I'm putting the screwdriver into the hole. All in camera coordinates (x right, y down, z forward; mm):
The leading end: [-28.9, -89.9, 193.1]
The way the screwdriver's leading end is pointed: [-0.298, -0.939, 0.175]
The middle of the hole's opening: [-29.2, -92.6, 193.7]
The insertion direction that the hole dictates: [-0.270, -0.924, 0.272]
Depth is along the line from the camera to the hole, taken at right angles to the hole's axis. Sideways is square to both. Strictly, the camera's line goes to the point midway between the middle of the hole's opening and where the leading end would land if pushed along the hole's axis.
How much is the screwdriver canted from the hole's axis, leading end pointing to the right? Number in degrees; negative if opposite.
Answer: -1
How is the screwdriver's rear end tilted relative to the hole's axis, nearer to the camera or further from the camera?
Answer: further
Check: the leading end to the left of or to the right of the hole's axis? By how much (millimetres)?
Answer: left, 1 mm
